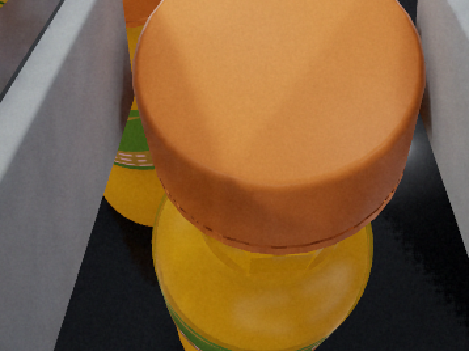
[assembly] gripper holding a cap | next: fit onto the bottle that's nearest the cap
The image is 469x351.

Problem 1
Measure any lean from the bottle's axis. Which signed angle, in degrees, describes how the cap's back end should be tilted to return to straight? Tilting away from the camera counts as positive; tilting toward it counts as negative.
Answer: -7°
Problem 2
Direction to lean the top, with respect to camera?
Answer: Toward the camera.
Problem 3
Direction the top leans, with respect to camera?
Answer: Away from the camera.
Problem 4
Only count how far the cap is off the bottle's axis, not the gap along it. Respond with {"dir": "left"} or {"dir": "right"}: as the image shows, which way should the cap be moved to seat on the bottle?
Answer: {"dir": "right"}
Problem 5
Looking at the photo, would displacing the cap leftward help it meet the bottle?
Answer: No
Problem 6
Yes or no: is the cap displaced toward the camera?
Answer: Yes
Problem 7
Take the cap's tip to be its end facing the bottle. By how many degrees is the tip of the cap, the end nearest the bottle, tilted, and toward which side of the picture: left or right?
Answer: 6° to the right
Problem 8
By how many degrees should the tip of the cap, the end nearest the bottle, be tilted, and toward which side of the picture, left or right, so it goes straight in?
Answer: 6° to the left
